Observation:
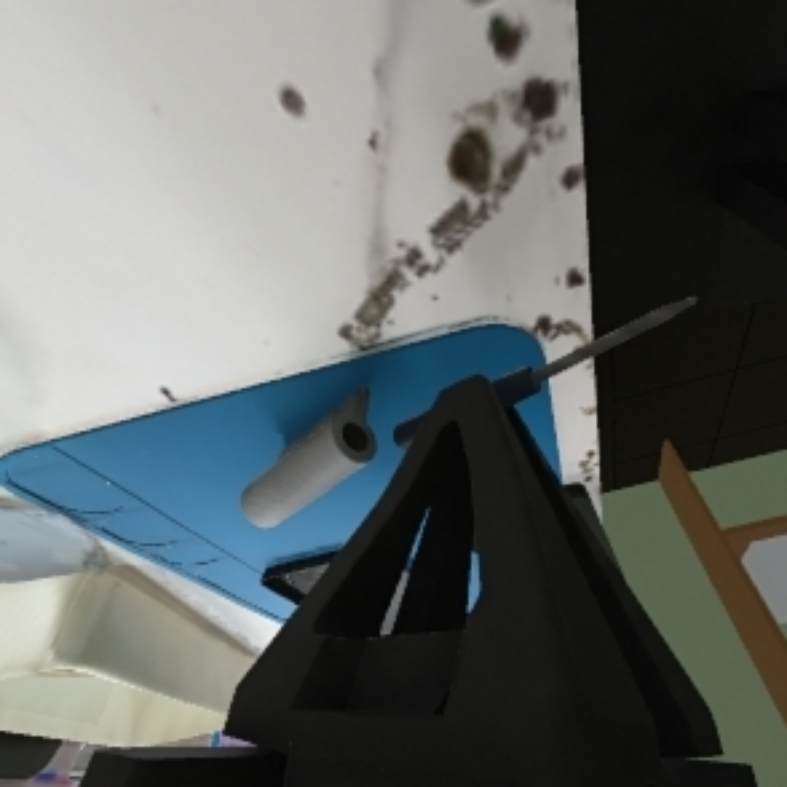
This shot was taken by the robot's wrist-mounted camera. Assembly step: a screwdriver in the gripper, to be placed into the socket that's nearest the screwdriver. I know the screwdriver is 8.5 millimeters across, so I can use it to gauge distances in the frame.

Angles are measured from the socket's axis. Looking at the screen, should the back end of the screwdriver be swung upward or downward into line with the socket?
upward
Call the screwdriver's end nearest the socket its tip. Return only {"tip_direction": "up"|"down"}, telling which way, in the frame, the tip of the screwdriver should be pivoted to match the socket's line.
{"tip_direction": "down"}
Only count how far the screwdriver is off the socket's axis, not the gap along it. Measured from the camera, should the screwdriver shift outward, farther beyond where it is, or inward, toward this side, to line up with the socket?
Inward
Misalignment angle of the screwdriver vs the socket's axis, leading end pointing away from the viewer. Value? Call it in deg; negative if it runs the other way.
5
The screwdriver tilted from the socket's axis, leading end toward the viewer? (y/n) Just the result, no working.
No
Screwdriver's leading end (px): (400, 438)
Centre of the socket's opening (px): (355, 436)
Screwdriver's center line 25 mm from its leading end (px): (466, 408)
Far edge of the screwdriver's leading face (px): (408, 432)
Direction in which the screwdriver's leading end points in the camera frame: [-0.79, 0.40, 0.46]
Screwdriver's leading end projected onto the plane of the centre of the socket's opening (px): (382, 450)
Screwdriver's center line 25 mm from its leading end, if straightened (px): (462, 395)
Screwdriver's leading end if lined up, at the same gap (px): (374, 423)
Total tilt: 9 deg
